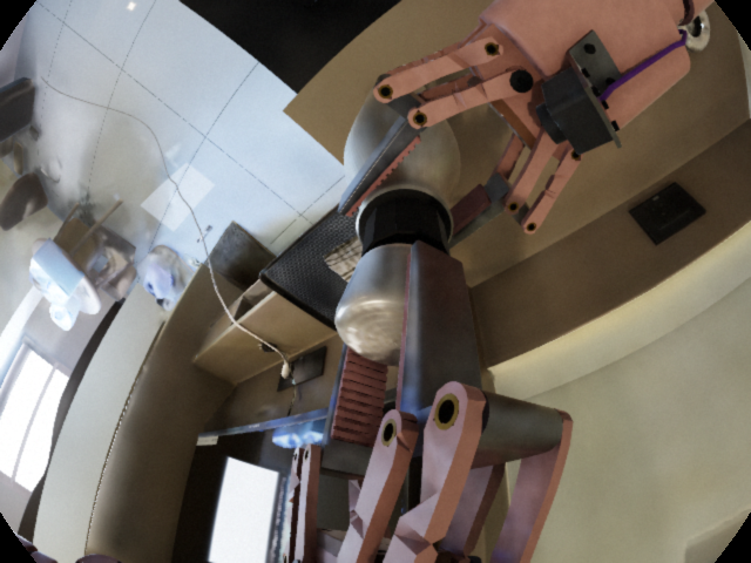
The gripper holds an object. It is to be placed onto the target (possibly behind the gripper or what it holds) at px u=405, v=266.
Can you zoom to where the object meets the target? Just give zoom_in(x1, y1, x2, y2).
zoom_in(320, 150, 530, 360)
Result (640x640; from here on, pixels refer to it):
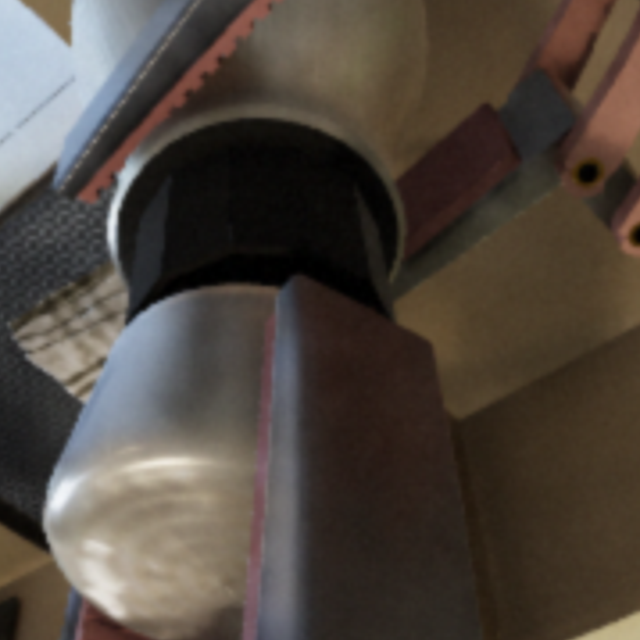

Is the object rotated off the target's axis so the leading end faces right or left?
right

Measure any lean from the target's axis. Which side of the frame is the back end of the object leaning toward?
Left

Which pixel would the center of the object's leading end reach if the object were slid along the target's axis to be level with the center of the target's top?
x=256, y=377

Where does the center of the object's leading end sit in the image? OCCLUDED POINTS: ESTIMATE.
x=257, y=406

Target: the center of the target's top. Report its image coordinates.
x=260, y=355

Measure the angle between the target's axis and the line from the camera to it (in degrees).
42

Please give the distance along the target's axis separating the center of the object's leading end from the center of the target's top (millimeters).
6

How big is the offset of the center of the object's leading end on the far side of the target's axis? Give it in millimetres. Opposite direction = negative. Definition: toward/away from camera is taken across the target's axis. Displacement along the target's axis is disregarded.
4

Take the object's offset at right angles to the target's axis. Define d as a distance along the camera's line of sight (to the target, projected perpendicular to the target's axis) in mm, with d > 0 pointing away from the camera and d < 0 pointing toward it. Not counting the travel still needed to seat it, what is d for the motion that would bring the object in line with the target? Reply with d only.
-4
